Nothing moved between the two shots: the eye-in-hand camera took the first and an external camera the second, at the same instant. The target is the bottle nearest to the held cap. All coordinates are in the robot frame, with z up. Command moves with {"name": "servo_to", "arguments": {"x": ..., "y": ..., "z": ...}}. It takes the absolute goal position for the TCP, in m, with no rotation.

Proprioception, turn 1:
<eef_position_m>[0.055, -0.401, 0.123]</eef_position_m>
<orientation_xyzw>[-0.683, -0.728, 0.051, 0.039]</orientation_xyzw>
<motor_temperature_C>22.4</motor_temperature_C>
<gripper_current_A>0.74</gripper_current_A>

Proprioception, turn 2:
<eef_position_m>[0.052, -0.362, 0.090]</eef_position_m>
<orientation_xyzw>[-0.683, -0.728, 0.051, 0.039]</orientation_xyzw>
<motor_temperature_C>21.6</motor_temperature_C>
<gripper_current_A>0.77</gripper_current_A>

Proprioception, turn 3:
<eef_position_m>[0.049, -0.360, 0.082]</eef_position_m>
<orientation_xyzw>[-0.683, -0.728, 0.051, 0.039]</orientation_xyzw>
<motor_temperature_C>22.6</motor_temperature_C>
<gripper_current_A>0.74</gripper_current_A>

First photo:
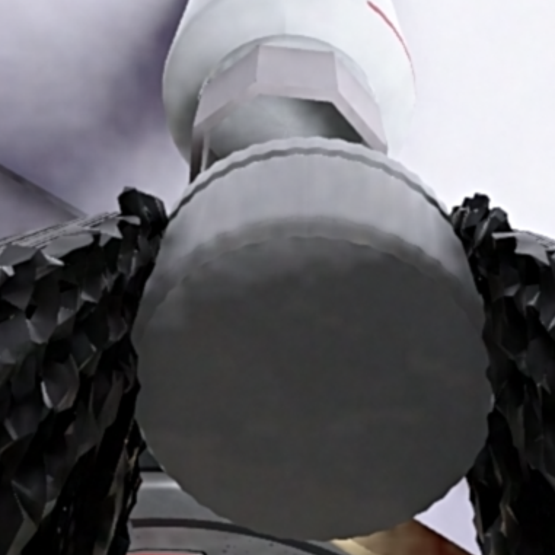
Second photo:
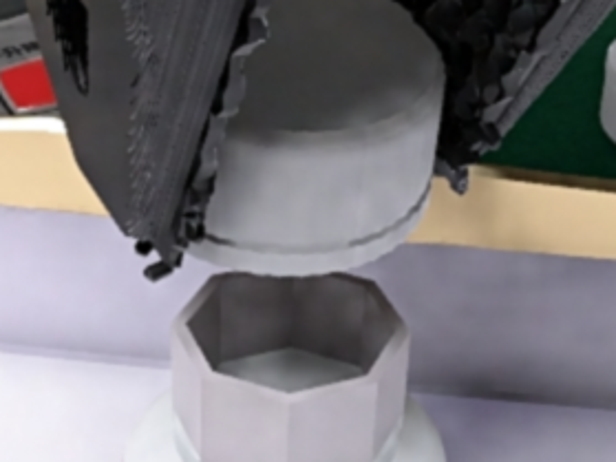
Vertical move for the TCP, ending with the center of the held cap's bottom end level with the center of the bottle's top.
{"name": "servo_to", "arguments": {"x": 0.049, "y": -0.360, "z": 0.063}}

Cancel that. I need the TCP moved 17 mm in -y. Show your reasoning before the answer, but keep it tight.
Now at [0.049, -0.360, 0.082]
Move by [0.000, -0.017, 0.000]
x: 0.049 + 0.000 = 0.049
y: -0.360 - 0.017 = -0.377
z: 0.082 + 0.000 = 0.082
Answer: {"name": "servo_to", "arguments": {"x": 0.049, "y": -0.377, "z": 0.082}}

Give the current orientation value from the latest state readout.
[-0.683, -0.728, 0.051, 0.039]
